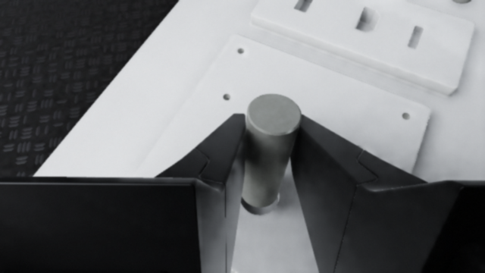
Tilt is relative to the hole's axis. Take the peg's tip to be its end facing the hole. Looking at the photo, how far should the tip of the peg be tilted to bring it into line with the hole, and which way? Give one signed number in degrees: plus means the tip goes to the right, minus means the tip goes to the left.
5°
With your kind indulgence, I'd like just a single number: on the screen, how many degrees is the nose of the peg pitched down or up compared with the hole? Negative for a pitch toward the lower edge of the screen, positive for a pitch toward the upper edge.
-11°
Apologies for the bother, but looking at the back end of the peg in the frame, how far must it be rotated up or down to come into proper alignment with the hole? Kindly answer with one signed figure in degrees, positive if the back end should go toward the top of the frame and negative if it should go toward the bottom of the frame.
-11°
